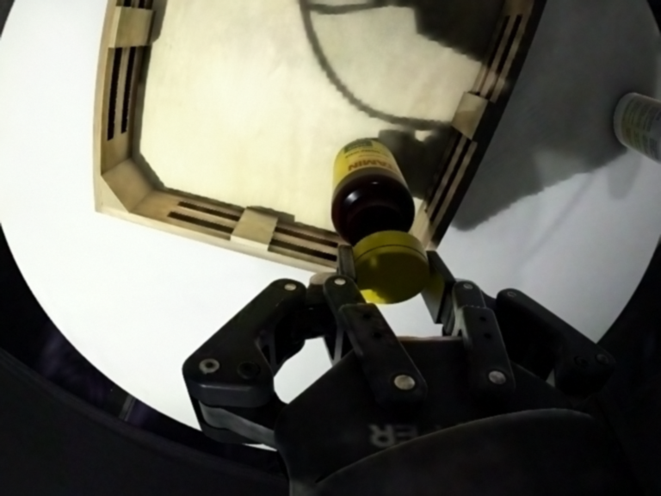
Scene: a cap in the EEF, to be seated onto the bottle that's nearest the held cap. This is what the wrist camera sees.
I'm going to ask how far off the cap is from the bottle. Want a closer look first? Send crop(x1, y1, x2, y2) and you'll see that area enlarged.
crop(320, 160, 470, 310)
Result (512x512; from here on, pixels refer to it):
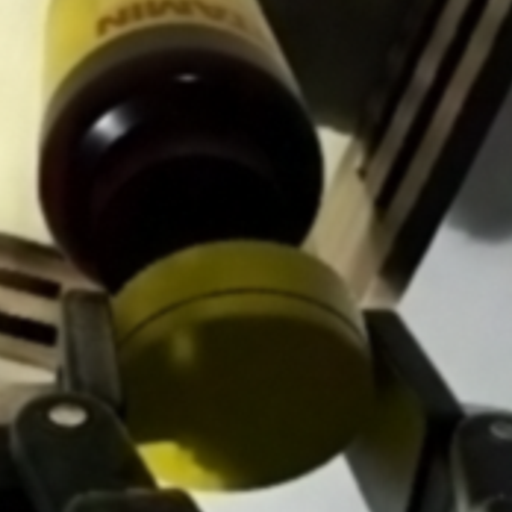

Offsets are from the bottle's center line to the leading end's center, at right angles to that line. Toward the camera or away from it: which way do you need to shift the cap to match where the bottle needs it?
Toward

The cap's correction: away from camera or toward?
Toward the camera.

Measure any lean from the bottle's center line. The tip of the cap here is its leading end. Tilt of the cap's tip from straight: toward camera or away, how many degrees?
Toward, 10°
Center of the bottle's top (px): (193, 245)
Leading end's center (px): (231, 340)
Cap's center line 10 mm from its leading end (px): (237, 389)
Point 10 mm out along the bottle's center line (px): (199, 278)
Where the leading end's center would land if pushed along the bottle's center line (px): (219, 282)
